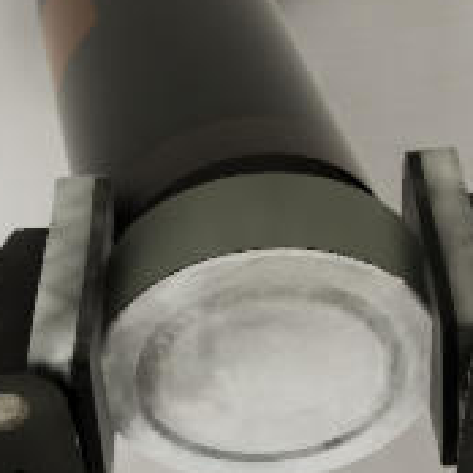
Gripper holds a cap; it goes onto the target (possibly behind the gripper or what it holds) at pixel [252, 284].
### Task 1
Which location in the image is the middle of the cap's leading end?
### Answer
(265, 293)

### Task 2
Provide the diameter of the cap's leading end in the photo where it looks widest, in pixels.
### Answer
330 px

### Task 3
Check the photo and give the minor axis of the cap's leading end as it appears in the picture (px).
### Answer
224 px

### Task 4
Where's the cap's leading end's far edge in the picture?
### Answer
(305, 393)

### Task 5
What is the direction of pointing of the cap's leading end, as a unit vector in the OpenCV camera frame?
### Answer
[-0.12, -0.62, 0.77]

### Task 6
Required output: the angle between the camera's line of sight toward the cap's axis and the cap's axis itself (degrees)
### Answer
47°

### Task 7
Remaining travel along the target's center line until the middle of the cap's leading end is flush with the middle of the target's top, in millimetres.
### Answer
10.3 mm

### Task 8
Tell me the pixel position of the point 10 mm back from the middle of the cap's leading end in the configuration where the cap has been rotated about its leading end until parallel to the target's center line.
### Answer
(284, 345)

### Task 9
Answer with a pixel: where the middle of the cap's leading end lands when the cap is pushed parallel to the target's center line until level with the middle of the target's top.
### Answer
(247, 246)

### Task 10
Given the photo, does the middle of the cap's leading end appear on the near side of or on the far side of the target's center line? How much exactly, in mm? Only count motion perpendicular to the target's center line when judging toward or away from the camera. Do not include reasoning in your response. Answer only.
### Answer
Near side, 6.2 mm

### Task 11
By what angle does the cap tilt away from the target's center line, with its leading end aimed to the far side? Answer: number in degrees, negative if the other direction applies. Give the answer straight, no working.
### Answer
-7

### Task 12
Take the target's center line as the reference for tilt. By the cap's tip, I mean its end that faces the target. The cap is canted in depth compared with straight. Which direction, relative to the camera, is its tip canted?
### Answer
Toward the camera
